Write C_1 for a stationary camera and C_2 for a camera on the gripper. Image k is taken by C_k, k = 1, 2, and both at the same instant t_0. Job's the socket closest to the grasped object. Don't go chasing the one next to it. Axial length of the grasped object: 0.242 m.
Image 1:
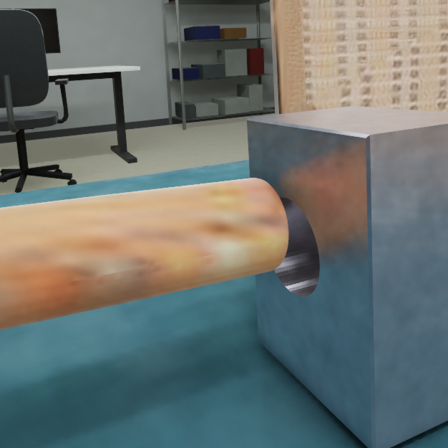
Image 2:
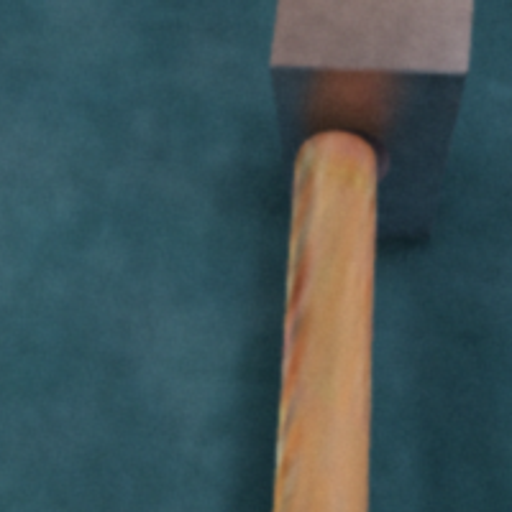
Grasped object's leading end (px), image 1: x=263, y=223
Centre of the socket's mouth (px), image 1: x=289, y=246
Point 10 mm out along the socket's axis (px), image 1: x=258, y=254
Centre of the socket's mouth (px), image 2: x=348, y=161
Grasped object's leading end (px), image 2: x=335, y=162
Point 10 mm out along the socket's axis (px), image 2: x=345, y=188
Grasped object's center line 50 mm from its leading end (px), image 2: x=330, y=301
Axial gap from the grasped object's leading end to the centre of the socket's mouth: 6.1 mm
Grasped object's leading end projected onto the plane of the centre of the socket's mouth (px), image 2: x=337, y=145
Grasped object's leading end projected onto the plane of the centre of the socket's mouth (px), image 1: x=282, y=220

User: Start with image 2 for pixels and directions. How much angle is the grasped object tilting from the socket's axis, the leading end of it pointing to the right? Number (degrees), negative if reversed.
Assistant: -3

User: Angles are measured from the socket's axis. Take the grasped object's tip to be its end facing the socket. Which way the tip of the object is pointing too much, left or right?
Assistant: It points too much to the left.

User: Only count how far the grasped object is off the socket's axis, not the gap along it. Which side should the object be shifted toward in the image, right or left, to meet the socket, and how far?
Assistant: Right, 4.0 mm

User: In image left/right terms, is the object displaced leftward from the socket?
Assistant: Yes

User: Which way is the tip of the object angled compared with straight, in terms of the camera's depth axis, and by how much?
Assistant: Away from the camera, 4°

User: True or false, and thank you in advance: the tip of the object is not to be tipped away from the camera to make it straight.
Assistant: True

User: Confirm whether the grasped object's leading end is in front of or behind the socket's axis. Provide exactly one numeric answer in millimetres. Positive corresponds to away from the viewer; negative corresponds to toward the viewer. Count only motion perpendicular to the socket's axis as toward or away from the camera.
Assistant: -6.6

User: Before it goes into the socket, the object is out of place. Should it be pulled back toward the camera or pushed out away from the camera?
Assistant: Pushed out

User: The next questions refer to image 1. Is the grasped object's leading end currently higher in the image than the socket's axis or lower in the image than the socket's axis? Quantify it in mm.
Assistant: Higher, 7.7 mm

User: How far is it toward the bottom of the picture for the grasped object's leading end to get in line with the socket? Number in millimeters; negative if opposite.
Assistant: 7.7
